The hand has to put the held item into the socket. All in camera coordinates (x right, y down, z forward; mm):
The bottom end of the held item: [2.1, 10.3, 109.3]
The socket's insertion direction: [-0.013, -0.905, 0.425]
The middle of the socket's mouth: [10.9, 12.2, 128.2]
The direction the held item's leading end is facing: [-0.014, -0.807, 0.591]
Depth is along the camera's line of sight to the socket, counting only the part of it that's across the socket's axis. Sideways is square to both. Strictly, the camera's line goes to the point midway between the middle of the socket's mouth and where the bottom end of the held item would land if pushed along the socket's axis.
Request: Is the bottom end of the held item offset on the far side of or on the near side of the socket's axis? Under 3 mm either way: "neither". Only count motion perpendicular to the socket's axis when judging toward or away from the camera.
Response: near side

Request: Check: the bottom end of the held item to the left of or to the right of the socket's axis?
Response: left

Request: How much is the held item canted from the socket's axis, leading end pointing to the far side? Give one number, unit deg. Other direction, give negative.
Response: 11

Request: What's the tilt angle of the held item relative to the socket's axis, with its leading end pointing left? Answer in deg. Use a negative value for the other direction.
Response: 1
